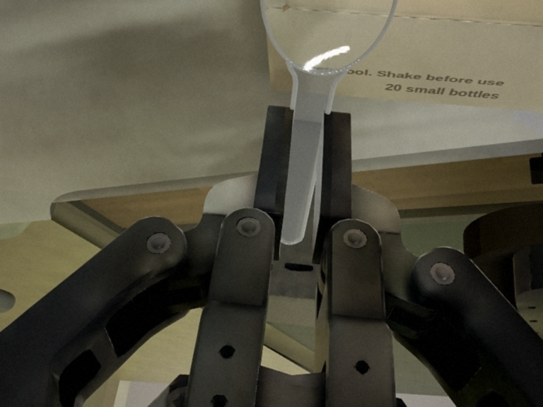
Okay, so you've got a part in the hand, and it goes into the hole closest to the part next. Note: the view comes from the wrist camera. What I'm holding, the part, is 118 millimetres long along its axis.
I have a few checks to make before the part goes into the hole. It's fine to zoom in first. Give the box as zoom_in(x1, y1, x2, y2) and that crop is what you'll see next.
zoom_in(200, 170, 330, 300)
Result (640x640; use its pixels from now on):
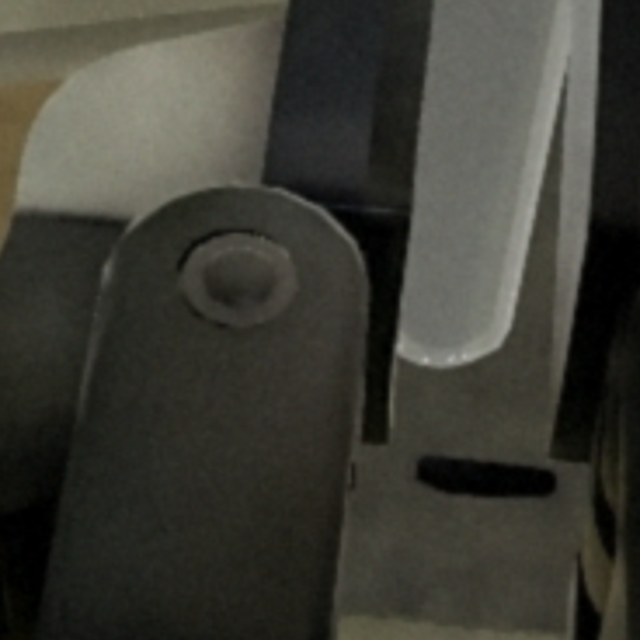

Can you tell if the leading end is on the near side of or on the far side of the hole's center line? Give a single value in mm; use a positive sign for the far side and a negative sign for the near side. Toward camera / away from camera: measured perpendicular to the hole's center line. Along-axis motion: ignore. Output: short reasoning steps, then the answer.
Leading end at (432, 358), hole at (484, 479)
Gap along the axis ≈ 17.5 mm
Pushed straight in, it lands at (418, 437)
Its miss has a component of 26.9 px to the far side
Scale that way ≈ 11.9 px/mm
Offset = 26.9 / 11.9 = 2.3 mm
So: 2.3

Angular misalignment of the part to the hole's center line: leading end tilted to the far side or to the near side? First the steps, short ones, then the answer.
If it were straight, the part would be seen about 22° from end-on
It's seen about 33° from end-on
Its tail end leans 33 - 22 = 11° to the far side, so its leading end points to the near side
So: near side

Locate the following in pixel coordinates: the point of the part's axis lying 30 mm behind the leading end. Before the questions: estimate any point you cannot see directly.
(474, 111)

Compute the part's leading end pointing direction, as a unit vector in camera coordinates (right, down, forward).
[-0.07, 0.59, 0.80]
